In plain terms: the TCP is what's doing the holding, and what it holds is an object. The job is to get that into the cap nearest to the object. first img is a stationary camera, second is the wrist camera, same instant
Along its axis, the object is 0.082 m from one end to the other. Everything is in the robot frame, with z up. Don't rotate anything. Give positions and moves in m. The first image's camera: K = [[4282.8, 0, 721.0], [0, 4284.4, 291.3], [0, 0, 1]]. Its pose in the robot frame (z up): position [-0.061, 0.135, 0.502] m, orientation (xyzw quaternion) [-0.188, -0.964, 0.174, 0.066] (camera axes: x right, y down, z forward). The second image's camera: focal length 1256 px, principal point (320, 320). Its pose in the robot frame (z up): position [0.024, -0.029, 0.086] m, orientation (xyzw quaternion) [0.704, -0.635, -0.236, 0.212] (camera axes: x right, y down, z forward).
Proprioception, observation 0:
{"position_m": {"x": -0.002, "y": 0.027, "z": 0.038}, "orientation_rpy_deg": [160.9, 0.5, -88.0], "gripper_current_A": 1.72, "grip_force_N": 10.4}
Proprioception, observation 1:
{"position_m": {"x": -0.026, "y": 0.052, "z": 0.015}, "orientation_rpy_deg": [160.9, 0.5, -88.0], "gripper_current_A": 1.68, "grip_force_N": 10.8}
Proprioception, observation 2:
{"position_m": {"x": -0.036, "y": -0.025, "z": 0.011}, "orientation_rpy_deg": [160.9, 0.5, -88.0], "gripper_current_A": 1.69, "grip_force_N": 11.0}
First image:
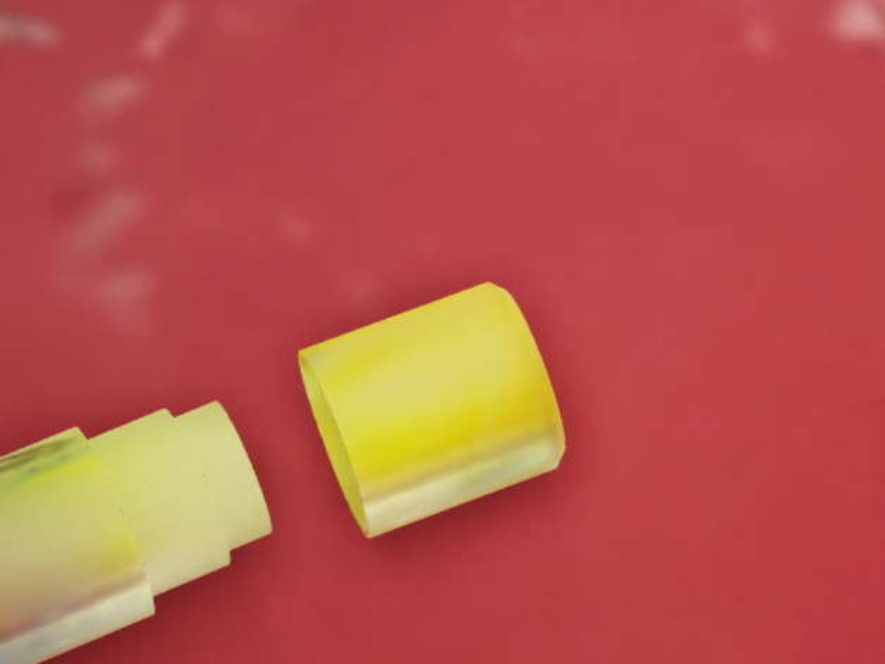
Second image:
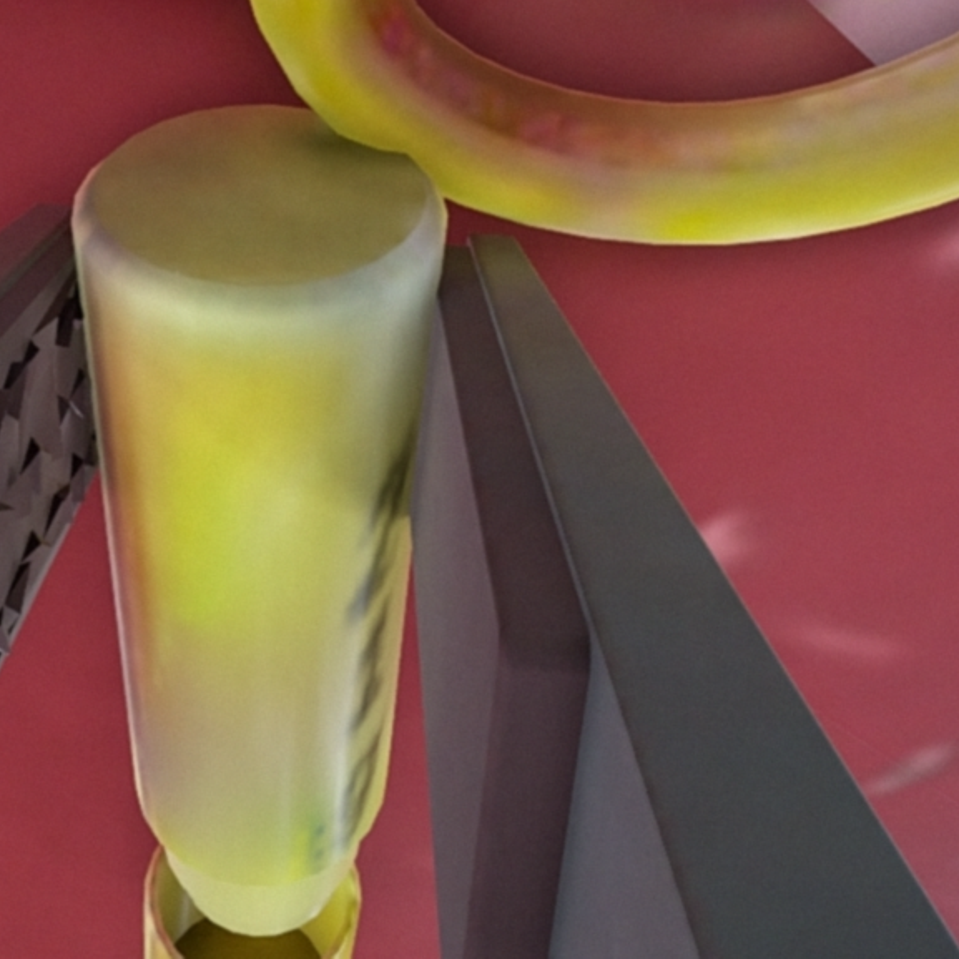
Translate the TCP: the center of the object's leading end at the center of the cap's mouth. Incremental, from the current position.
{"x": -0.011, "y": 0.001, "z": -0.002}
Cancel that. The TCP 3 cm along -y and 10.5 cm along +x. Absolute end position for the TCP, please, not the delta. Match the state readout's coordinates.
{"x": 0.069, "y": -0.055, "z": 0.011}
